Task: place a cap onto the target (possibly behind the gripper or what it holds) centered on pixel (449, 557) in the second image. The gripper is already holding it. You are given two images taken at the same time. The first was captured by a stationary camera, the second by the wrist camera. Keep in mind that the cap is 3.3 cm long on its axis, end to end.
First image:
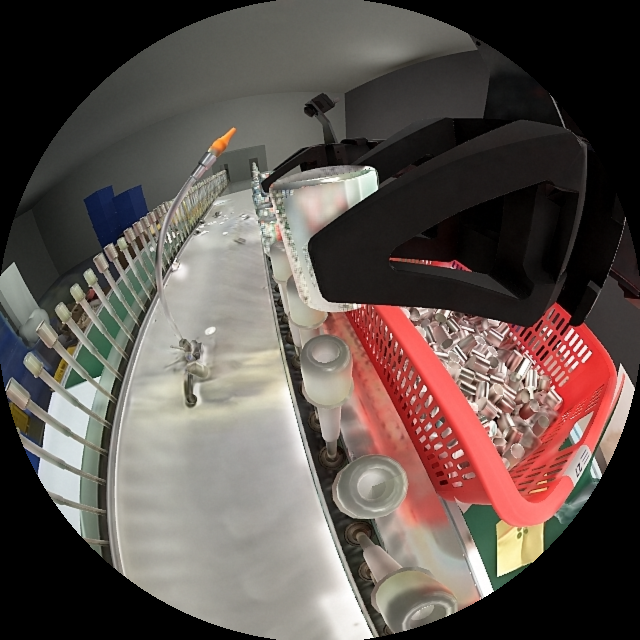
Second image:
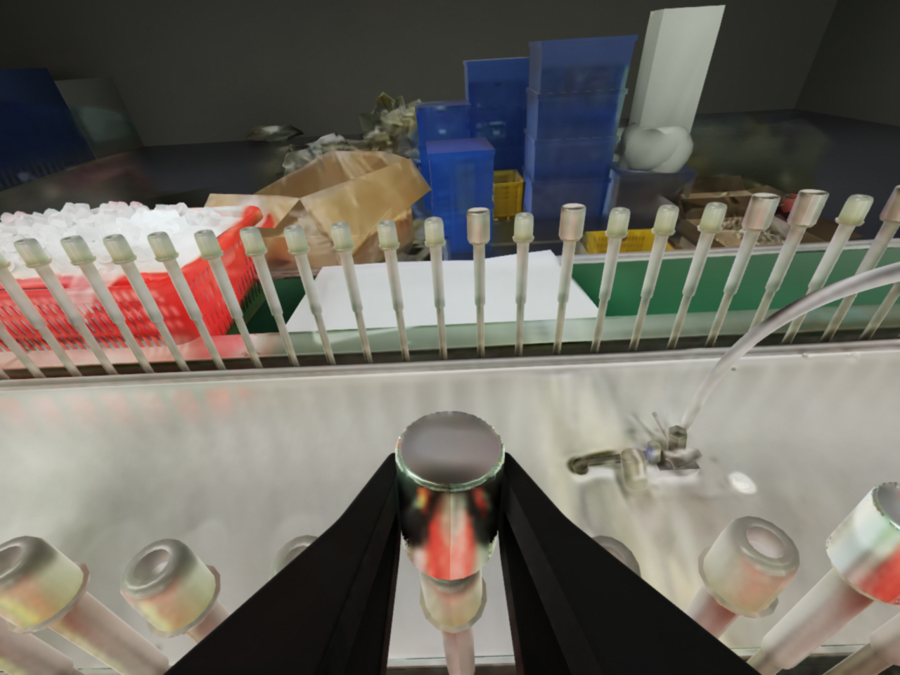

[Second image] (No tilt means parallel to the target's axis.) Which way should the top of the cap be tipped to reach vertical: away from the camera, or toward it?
toward

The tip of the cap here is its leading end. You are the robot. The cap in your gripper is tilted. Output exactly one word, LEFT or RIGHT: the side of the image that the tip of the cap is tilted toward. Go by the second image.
LEFT

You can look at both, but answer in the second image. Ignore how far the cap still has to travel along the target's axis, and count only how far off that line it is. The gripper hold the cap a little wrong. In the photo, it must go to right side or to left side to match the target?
Left side

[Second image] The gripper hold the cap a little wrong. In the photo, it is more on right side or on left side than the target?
Right side

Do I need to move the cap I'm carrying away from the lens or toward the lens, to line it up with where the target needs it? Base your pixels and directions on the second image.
I need to move it away from the lens.

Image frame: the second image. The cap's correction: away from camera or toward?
Away from the camera.
